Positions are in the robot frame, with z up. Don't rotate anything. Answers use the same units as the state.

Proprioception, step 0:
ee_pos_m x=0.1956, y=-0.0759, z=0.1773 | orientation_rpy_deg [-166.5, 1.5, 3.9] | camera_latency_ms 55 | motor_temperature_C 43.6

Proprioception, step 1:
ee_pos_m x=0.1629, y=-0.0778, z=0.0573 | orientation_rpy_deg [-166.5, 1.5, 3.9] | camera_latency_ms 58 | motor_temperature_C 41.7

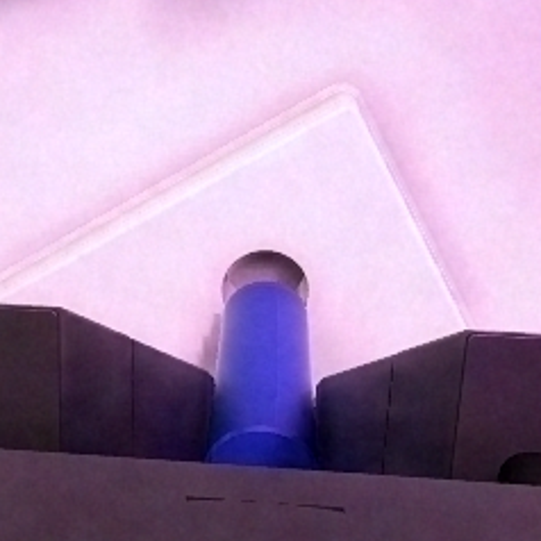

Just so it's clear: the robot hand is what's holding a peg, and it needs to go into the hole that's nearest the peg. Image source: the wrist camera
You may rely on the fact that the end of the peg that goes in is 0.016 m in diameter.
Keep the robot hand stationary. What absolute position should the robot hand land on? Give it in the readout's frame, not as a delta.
x=0.1629, y=-0.0778, z=0.0573
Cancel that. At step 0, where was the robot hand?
x=0.1956, y=-0.0759, z=0.1773
